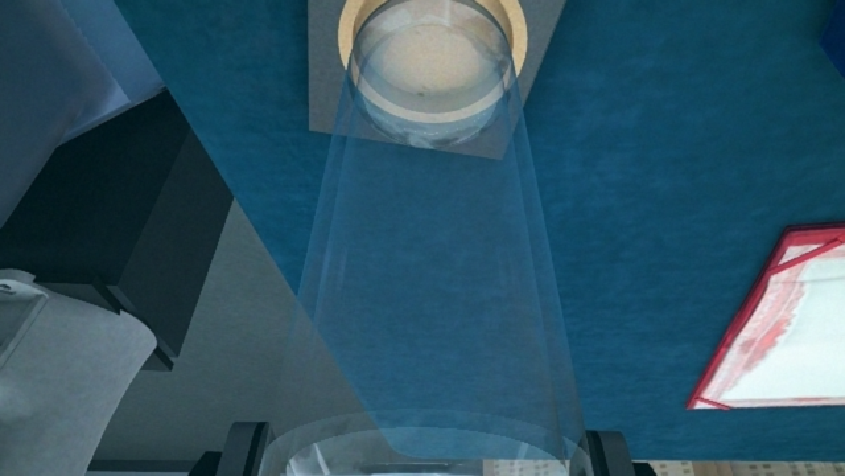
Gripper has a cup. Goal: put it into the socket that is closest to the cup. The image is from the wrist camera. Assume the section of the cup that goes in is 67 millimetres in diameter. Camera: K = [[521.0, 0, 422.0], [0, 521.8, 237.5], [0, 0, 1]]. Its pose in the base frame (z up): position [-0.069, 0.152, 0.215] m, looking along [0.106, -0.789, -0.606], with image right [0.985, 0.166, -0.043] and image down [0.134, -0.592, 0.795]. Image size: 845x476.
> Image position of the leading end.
(430, 69)

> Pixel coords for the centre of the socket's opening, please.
(432, 49)

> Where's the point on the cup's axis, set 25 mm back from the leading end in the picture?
(429, 103)

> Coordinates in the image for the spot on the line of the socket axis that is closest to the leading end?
(431, 63)

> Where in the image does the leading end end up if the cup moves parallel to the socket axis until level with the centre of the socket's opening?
(431, 55)

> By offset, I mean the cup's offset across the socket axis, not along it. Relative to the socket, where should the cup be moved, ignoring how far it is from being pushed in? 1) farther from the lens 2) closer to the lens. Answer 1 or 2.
2

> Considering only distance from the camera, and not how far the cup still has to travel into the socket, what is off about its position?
It is too far from the camera

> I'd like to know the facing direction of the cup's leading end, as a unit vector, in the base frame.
[-0.01, -0.08, -1.00]

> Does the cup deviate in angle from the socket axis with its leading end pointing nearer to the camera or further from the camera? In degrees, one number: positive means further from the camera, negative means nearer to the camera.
+5

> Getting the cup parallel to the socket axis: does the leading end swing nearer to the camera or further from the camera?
nearer

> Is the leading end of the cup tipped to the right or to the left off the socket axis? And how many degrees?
1 degree left

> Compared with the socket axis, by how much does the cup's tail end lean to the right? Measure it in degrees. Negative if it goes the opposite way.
+1

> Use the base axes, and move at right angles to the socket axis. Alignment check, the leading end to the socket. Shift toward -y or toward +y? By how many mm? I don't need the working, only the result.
2.9 mm +y

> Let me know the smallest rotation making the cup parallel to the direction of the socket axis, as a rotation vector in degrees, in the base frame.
[5, 0, 0]

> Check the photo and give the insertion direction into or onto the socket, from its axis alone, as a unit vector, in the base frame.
[0.00, 0.00, -1.00]
